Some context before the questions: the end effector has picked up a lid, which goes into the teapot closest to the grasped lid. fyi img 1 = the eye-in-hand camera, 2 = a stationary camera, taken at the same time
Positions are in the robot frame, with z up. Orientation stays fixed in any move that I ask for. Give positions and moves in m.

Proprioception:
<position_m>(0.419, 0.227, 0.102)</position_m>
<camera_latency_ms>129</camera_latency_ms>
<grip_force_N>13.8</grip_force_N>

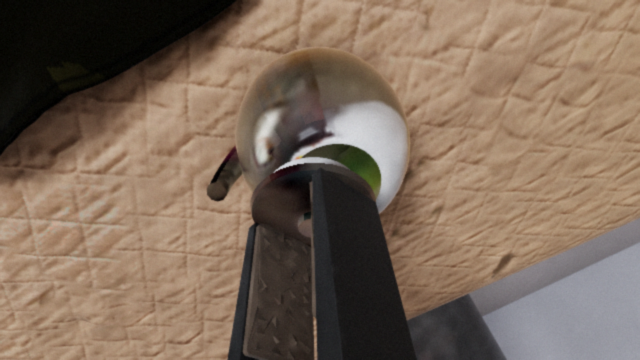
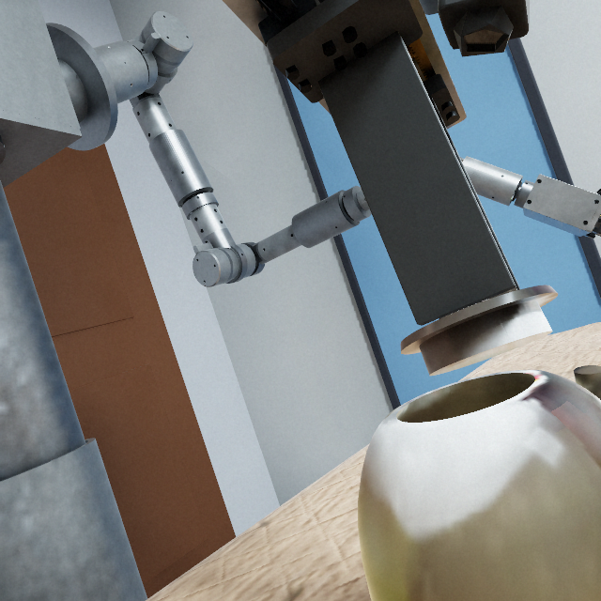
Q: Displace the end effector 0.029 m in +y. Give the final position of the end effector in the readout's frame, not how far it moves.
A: (0.419, 0.256, 0.102)
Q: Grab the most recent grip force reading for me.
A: 13.8 N
